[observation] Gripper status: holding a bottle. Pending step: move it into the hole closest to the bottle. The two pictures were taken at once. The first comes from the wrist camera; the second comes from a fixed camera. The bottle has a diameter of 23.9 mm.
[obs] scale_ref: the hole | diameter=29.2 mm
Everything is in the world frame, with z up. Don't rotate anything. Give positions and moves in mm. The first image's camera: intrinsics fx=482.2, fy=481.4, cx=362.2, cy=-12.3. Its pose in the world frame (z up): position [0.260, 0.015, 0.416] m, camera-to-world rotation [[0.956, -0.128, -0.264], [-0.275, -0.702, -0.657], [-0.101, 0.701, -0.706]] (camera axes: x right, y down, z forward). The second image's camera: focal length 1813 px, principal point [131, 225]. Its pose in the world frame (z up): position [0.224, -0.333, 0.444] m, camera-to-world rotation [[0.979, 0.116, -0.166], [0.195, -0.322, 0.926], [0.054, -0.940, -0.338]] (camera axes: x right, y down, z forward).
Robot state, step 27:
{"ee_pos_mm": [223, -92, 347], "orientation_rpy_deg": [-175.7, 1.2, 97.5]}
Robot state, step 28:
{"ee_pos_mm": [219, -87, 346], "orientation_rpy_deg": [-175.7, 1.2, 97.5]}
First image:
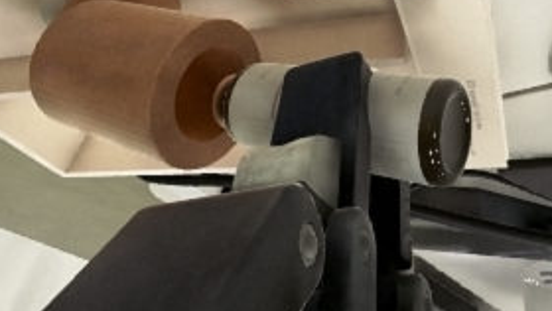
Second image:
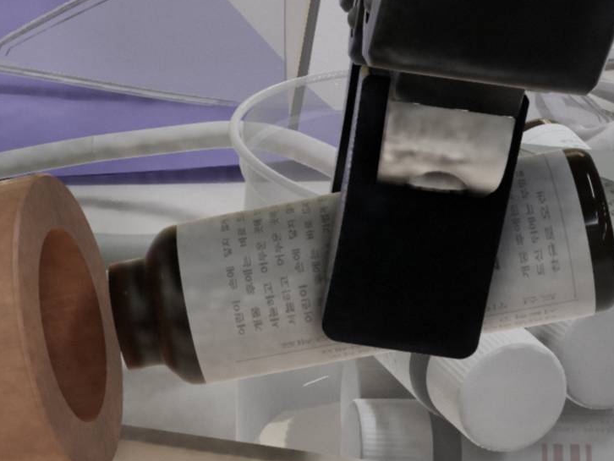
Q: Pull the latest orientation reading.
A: [-175.7, 1.2, 97.5]
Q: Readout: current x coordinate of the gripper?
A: 219
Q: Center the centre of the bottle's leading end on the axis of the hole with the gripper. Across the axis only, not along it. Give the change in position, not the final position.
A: [0, 1, 0]
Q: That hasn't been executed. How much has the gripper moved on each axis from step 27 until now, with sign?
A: [-4, 5, -1]
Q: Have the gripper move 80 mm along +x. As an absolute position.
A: [299, -87, 346]
